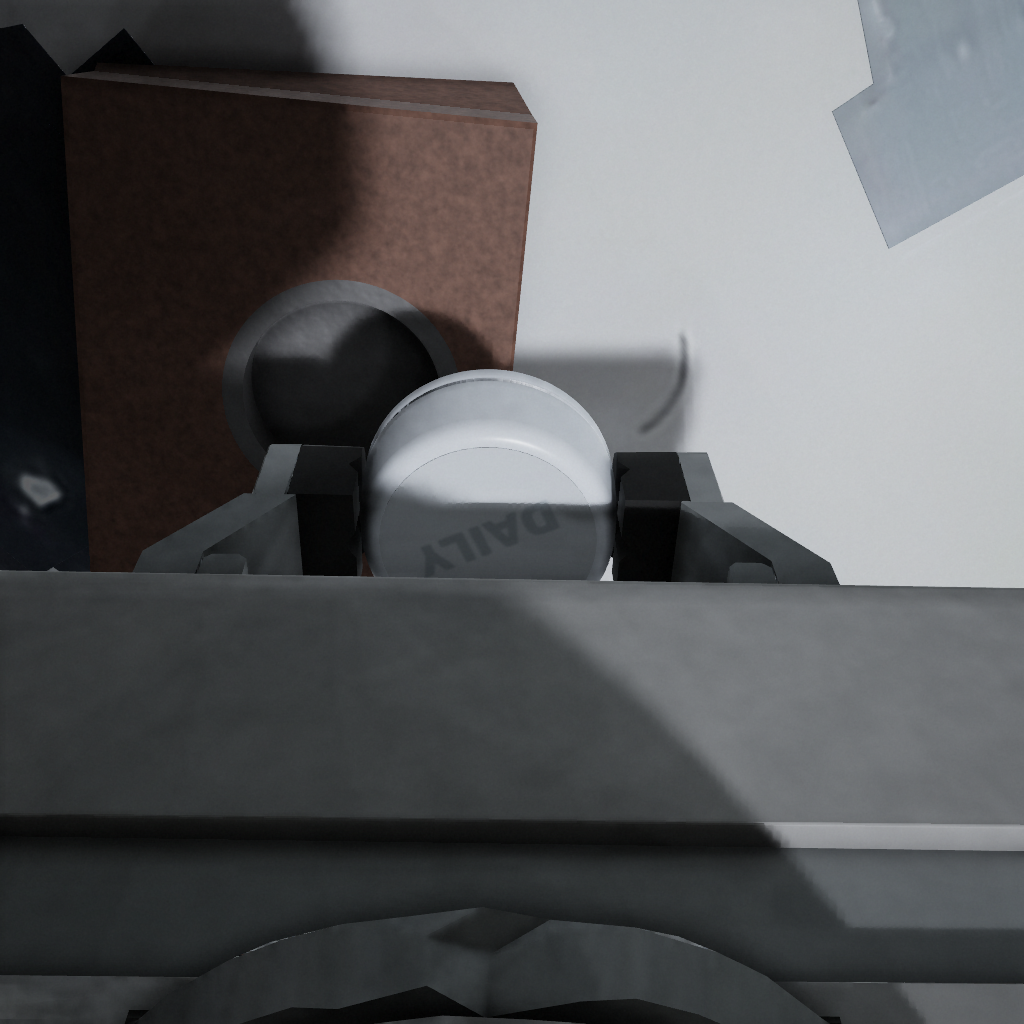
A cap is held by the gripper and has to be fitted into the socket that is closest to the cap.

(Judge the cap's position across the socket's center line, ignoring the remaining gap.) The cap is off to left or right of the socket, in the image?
Right
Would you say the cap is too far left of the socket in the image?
No
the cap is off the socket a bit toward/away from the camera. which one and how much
toward, 17.2 mm
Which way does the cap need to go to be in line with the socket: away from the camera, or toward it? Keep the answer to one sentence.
It needs to go away from the camera.
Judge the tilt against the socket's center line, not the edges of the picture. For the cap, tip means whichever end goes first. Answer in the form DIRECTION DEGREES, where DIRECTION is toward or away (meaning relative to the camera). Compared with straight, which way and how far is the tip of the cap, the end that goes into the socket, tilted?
toward 7.6
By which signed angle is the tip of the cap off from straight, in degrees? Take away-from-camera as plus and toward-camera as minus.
-7.6°
